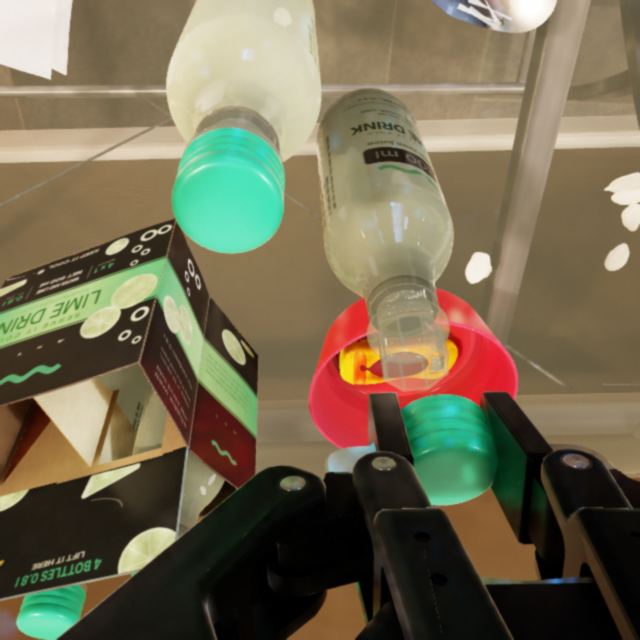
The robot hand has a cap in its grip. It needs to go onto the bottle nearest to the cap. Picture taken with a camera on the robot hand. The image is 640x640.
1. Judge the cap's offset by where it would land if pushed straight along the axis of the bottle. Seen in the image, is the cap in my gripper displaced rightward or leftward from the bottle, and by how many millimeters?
Rightward, 2.2 mm
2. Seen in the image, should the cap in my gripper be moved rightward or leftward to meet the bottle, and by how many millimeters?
Leftward, 2.2 mm
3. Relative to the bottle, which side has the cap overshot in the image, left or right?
Right
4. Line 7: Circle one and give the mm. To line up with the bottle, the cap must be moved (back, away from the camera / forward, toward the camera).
Forward, toward the camera, 1.5 mm
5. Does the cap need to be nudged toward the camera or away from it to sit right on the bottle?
Toward it
